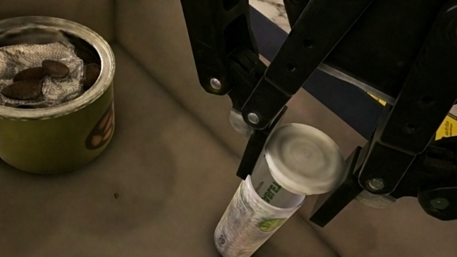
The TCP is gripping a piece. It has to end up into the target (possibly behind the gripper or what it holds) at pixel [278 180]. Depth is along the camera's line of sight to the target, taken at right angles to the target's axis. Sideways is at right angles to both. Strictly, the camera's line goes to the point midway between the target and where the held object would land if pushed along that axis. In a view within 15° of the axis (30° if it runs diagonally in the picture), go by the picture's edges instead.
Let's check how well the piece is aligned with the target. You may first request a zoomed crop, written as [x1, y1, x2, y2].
[190, 107, 340, 257]
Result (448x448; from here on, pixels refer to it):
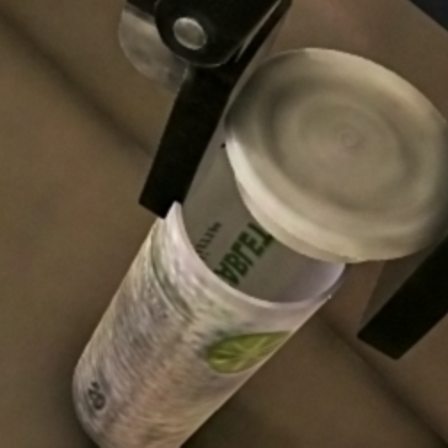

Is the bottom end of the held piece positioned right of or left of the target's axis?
right

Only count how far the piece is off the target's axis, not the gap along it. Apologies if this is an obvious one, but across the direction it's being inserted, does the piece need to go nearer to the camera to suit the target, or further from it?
nearer

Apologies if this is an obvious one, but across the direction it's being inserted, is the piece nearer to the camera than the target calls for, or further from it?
further

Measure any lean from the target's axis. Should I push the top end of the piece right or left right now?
Right
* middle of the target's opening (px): [266, 219]
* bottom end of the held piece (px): [322, 181]
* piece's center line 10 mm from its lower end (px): [346, 142]
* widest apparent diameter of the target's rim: 182 px
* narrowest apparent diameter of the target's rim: 142 px
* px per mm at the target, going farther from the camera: 5.1
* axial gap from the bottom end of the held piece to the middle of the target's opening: 10.1 mm
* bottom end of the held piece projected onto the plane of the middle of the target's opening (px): [296, 213]
